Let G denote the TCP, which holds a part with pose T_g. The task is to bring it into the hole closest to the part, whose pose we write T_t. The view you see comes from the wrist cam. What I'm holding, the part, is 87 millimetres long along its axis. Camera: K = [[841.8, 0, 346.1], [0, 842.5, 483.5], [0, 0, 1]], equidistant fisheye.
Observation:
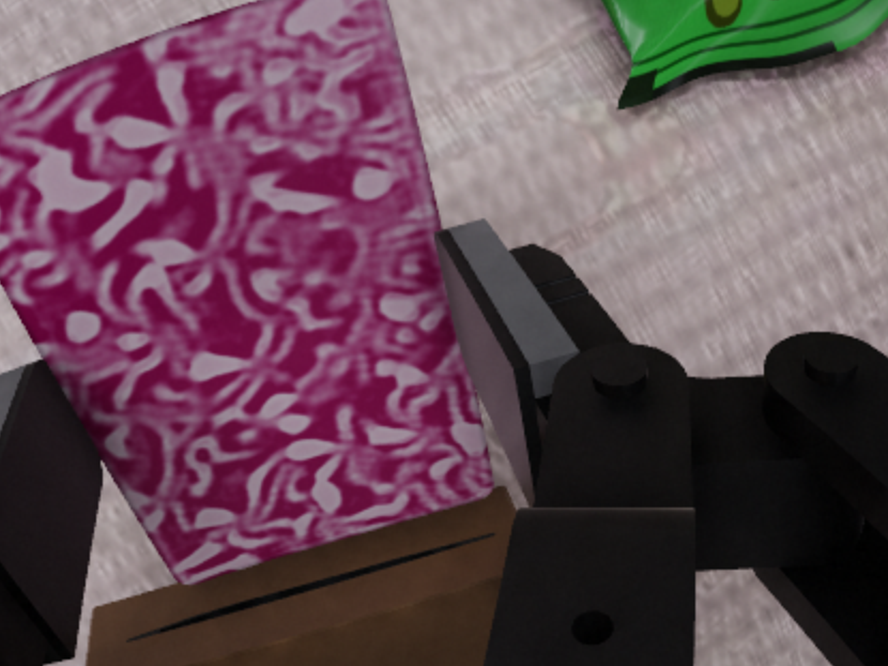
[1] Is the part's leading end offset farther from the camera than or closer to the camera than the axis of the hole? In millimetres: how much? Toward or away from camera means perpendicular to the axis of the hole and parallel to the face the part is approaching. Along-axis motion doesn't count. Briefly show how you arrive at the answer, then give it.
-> Leading end at (335,541), hole at (305,587)
Gap along the axis ≈ 10.3 mm
Pushed straight in, it lands at (351,582)
Its miss has a component of 12.9 px closer to the camera
Scale that way ≈ 3.79 px/mm
Offset = 12.9 / 3.79 = 3.4 mm
Answer: 3.4 mm closer
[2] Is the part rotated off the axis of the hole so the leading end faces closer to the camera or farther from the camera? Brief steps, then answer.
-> If it were straight, the part would be seen about 49° from end-on
It's seen about 44° from end-on
Its tail end leans 49 - 44 = 5° closer to the camera, so its leading end points farther from the camera
Answer: farther
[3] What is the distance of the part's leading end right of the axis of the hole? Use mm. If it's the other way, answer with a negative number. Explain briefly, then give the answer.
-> Leading end at (335,541), hole at (305,587)
Gap along the axis ≈ 10.3 mm
Pushed straight in, it lands at (351,582)
Its miss has a component of 45.2 px right
Scale that way ≈ 5.56 px/mm
Offset = 45.2 / 5.56 = 8.1 mm
Answer: 8.1
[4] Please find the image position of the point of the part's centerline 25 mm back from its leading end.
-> (292,434)
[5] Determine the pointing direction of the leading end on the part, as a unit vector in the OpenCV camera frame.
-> [0.25, 0.69, 0.68]
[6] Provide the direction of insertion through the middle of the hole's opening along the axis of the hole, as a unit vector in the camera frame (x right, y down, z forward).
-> [0.27, 0.75, 0.60]
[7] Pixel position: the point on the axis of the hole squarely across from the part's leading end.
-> (287,548)
